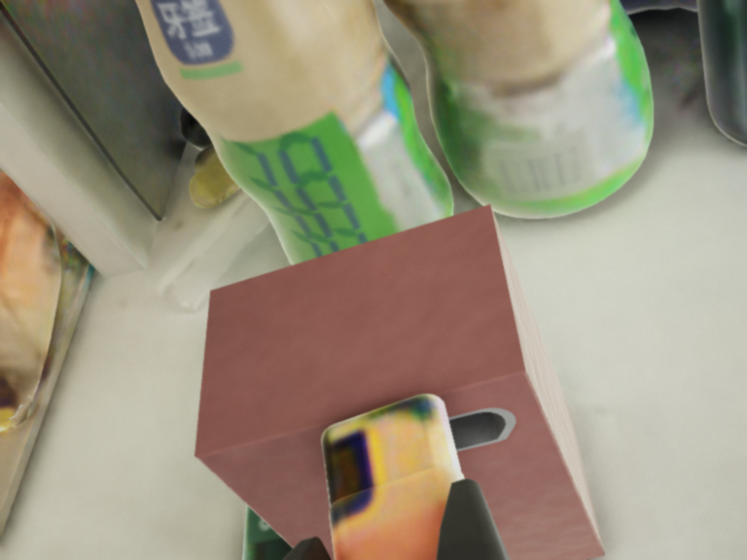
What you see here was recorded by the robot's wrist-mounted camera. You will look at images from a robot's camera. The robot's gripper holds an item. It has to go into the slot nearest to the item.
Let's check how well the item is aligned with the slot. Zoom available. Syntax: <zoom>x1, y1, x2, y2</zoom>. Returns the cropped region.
<zoom>130, 160, 530, 560</zoom>
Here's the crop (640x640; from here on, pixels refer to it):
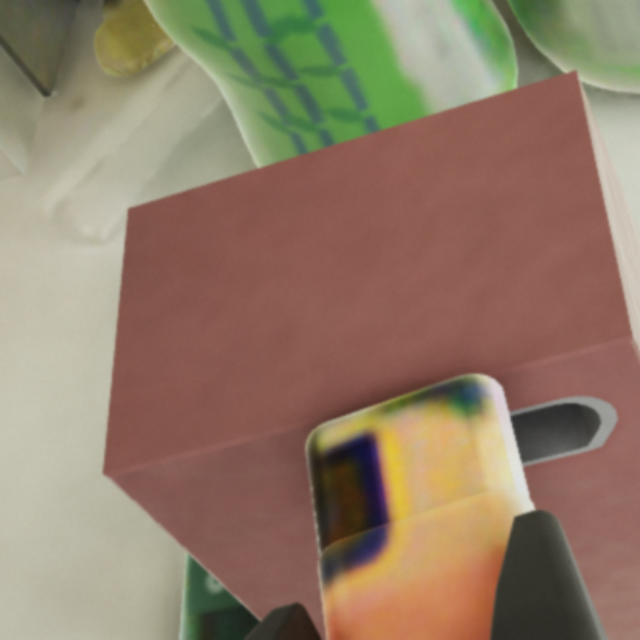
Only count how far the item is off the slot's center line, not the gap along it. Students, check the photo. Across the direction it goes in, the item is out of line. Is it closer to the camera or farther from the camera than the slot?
Closer
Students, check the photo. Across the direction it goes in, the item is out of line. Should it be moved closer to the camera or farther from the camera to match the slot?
Farther
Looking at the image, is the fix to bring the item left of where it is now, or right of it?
The fix is to bring it right.
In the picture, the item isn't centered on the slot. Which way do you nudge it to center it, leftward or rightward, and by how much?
Rightward, 10 mm
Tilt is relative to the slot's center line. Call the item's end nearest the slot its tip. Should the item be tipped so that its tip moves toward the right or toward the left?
Its tip should move toward the right.
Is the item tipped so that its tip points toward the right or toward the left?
Its tip points toward the left.
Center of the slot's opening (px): (502, 443)
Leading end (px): (404, 417)
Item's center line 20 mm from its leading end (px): (436, 587)
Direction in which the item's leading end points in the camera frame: [-0.15, -0.72, 0.68]
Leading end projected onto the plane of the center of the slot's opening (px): (403, 394)
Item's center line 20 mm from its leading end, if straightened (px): (417, 591)
